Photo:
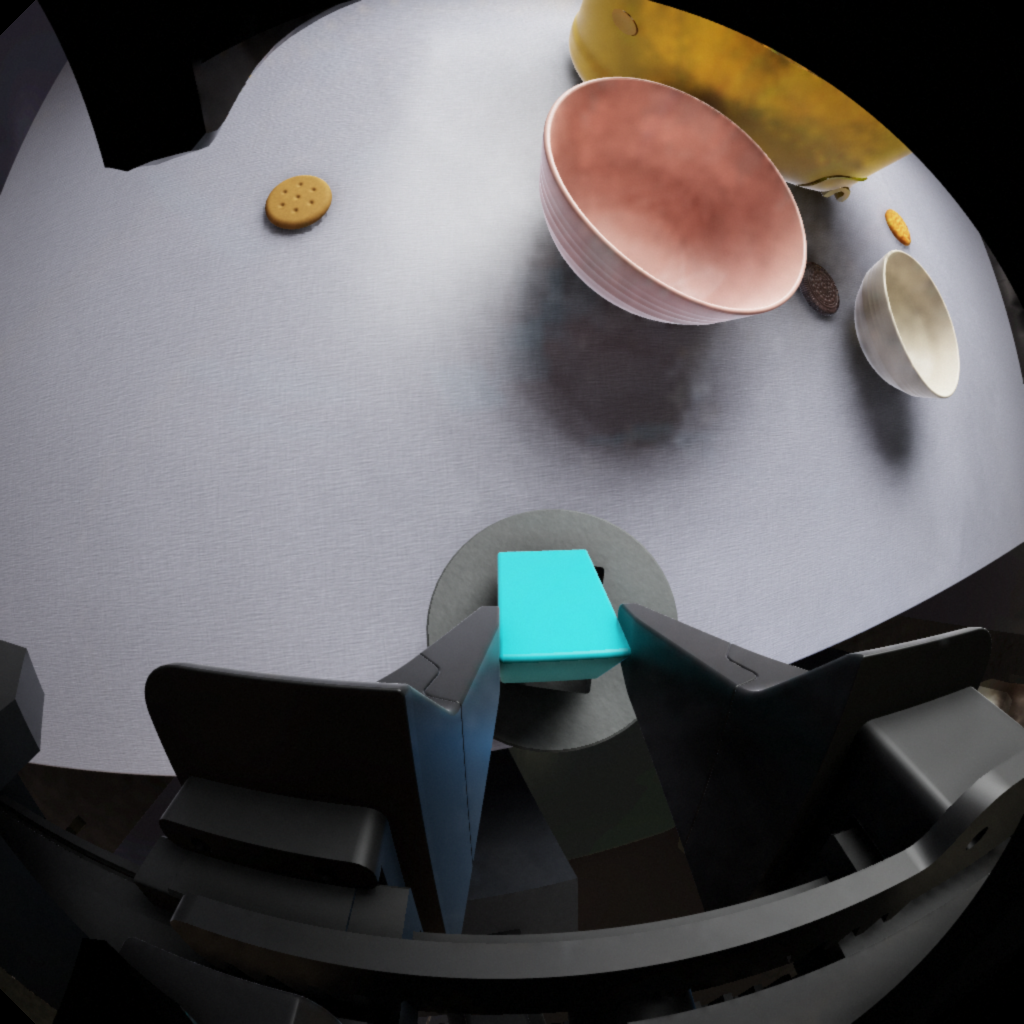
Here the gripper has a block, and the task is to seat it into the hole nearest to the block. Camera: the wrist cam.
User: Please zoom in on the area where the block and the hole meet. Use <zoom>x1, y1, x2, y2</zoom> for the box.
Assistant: <zoom>450, 480, 720, 750</zoom>
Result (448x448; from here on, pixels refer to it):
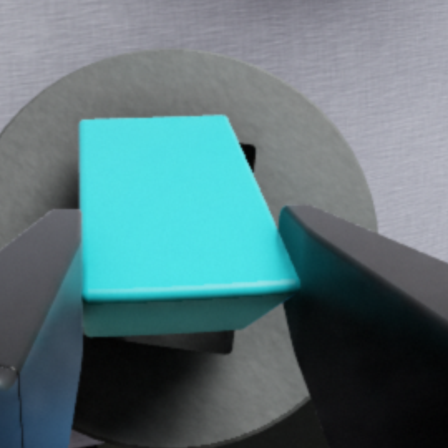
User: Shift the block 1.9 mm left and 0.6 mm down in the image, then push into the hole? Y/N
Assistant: No. That move goes the wrong way. Tilt the block's tail end 5° left, pivoting on its leading end. Roll it 12° clockwise, as seen from its tail end. Move the block 1.9 mm right and 0.6 mm down in the image. Then slide it straight in.
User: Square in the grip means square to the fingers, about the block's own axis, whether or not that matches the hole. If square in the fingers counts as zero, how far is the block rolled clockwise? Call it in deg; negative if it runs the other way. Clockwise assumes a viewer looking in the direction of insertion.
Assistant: -1
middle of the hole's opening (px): (170, 237)
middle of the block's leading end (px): (159, 223)
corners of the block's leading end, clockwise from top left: (78, 122), (226, 117), (246, 330), (84, 338)
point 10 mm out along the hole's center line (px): (170, 224)
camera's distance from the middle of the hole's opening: 15.4 cm
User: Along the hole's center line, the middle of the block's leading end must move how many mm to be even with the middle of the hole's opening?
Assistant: Unclear from nearly end-on: about 1 to 17 mm. A side view would settle it.
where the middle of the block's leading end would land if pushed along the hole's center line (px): (160, 234)
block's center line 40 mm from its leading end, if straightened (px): (157, 148)
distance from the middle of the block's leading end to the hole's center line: 2.0 mm
